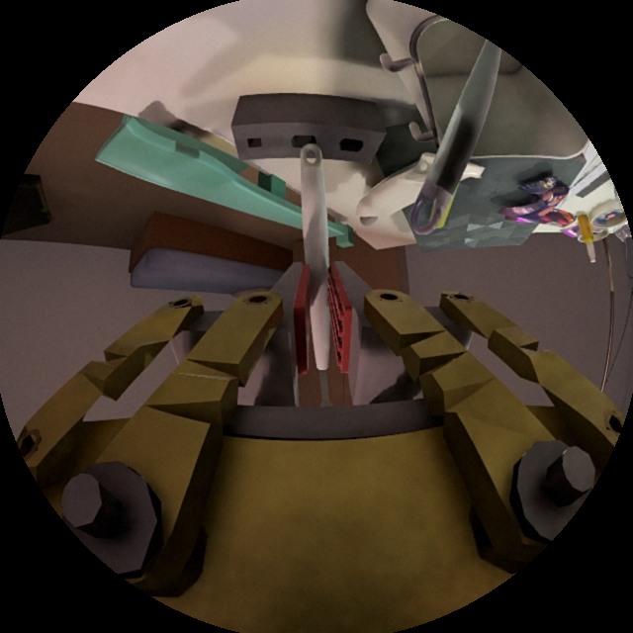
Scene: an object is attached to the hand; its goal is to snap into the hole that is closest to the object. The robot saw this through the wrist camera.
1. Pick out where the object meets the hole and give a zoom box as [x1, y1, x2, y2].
[270, 110, 380, 220]
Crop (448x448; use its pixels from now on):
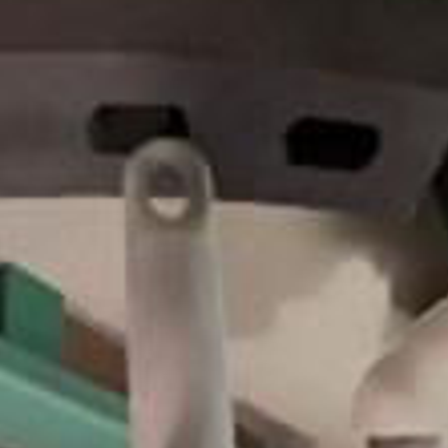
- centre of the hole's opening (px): (136, 130)
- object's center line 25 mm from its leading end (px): (171, 259)
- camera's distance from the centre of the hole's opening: 16.3 cm
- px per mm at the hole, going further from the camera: 4.1
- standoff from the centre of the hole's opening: 0.43 cm
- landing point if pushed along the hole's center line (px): (163, 128)
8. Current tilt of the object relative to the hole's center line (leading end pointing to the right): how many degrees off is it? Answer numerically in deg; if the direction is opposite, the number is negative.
-1
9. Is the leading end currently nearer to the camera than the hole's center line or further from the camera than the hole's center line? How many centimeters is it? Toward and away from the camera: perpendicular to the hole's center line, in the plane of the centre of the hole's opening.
nearer, 0.04 cm
